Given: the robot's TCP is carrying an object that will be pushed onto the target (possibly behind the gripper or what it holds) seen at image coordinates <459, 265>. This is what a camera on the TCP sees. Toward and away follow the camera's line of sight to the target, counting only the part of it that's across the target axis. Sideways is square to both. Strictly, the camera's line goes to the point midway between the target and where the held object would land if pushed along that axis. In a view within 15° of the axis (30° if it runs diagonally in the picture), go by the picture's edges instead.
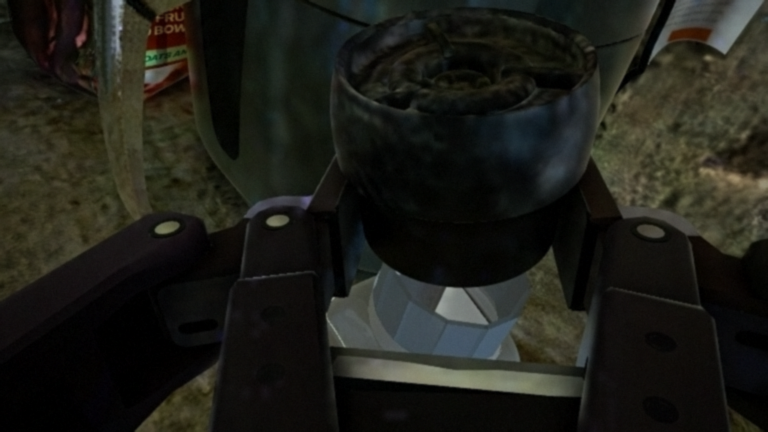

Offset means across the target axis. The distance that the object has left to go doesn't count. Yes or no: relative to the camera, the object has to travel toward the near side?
No
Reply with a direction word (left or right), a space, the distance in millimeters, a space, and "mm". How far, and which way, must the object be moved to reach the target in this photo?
right 6 mm
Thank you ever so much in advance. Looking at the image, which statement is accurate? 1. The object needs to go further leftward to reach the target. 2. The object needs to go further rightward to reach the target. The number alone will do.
2
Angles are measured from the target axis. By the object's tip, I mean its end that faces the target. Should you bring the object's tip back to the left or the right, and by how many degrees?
The left, 14.9°
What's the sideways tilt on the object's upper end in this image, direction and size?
Left, 14.9°
